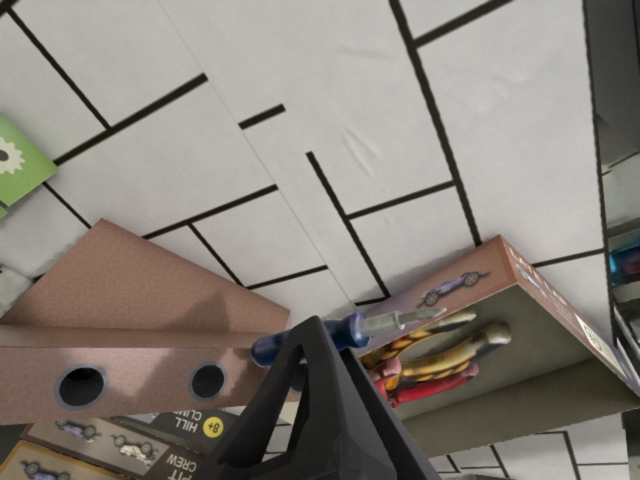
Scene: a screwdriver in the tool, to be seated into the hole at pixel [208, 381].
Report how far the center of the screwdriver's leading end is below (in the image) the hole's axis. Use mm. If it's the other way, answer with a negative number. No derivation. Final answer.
-14.5
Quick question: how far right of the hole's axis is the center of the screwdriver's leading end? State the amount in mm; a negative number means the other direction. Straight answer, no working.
19.8
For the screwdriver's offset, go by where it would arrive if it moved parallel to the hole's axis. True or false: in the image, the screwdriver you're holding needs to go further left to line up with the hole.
True
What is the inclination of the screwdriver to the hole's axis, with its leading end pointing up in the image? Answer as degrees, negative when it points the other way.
-17
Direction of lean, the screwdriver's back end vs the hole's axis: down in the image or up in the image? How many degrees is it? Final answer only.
17° up
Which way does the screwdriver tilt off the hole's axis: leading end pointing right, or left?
left
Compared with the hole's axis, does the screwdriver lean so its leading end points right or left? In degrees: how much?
17° left
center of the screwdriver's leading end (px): [257, 353]
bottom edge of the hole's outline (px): [208, 397]
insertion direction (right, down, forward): [-0.53, 0.04, 0.85]
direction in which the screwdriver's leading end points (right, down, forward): [-0.73, 0.33, 0.60]
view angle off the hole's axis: 23°
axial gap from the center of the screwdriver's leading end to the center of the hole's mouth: 15.6 mm
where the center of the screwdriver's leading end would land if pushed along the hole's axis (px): [246, 347]
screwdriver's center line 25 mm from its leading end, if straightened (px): [280, 365]
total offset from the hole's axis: 24.6 mm
